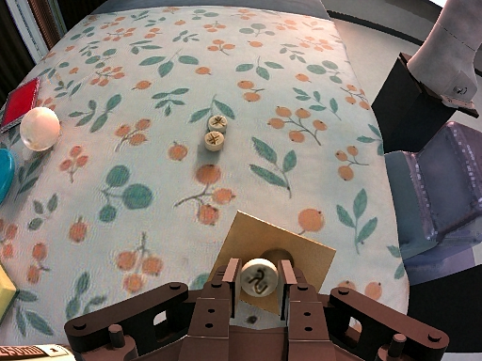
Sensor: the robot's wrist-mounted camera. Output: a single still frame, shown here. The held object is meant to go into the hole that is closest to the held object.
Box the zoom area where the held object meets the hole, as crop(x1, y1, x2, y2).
crop(210, 220, 320, 330)
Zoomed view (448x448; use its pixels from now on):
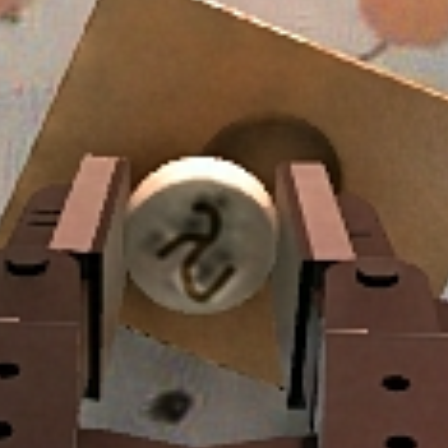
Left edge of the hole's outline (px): (190, 190)
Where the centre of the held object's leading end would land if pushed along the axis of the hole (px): (202, 209)

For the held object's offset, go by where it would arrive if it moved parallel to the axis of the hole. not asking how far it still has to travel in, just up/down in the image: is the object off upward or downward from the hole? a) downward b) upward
a

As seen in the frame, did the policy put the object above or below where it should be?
Below
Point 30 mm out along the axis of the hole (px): (279, 216)
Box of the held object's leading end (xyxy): [127, 155, 274, 288]
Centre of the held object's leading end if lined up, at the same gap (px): (273, 201)
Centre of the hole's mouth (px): (268, 189)

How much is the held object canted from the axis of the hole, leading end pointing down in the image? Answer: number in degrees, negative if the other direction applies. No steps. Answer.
-12.3

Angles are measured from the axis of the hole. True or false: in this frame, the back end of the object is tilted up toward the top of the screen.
False
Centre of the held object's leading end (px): (200, 223)
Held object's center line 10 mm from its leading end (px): (199, 248)
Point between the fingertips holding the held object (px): (200, 236)
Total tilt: 12.3°
